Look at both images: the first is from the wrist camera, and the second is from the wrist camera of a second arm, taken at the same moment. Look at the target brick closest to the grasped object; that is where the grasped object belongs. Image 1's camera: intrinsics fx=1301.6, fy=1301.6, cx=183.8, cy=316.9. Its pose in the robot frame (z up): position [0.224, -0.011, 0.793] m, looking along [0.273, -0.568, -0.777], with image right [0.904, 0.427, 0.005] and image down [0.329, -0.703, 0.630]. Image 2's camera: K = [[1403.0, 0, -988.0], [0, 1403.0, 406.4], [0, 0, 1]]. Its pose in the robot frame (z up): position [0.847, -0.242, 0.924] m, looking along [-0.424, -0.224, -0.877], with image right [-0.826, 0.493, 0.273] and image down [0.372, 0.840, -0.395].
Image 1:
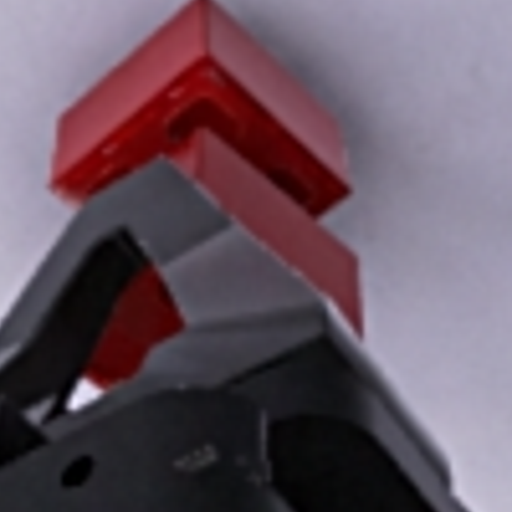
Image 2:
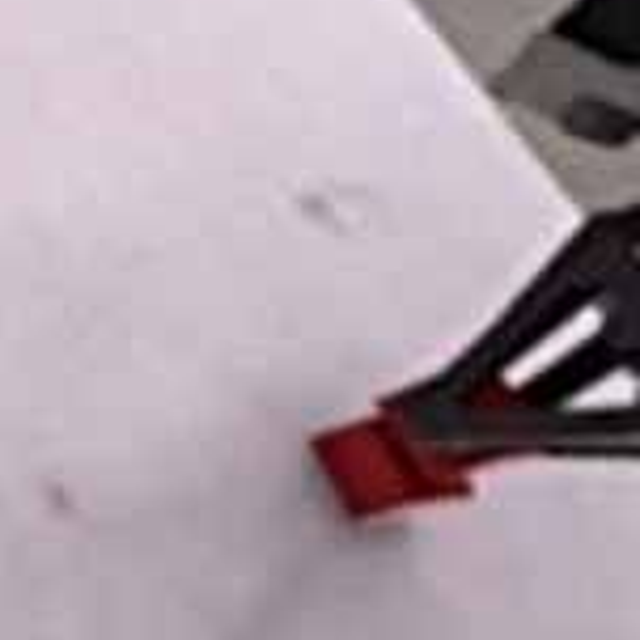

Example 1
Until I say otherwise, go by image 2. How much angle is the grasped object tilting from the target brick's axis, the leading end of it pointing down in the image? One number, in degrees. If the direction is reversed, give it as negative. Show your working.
Leading end at [428, 438]
20 mm back along its center line: [499, 410]
If it were straight, that would be at [502, 414]
The difference has a component of 5.4 px up in the image
At about 3.49 px/mm, that's 5.4 / 3.49 = 1.5 mm
Its back end leans asin(1.5 / 20) = 4° that way, so its leading end points down in the image
So: 4
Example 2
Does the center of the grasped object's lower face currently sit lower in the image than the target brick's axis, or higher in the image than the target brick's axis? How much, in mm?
4.8 mm higher
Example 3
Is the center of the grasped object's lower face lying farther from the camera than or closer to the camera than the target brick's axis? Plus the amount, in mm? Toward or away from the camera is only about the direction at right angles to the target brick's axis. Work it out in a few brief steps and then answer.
Image 2: leading end at [428, 438], target brick at [429, 454]
Image 1: leading end at [205, 255], target brick at [201, 197]
Let g be the gap along the axis, d the offset away from image 2's camera, and s the offset downward in image 2
s ≈ -4.8 mm
In image 2 it looks 2.1 mm out along the axis: 0.9 g + 0.43 d = 2.1
In image 1 it looks 8.2 mm out along the axis: 0.56 g - 0.54 d - 0.63 s = 8.2
Solving: g = 4.6 mm, d = -4.8 mm
So: 4.8 mm closer
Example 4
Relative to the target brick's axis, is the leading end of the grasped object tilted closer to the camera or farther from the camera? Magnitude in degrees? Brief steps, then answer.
If it were straight, the grasped object would be seen about 65° from end-on
It's seen about 66° from end-on
Its back end leans 66 - 65 = 1° farther from the camera, so its leading end points closer to the camera
So: 1 degree closer
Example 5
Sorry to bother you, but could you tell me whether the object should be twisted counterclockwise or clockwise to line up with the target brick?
Clockwise
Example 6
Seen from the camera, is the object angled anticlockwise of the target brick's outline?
Yes
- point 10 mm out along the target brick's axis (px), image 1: [202, 239]
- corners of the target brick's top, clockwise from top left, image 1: [57, 195], [205, 69], [343, 200], [196, 309]
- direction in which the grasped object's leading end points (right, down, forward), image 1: [0.06, -0.66, 0.74]
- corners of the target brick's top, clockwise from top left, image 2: [379, 416], [433, 412], [479, 492], [424, 498]
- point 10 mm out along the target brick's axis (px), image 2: [465, 443]
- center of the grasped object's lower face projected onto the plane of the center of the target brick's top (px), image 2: [412, 443]
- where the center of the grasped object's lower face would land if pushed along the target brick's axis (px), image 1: [205, 236]
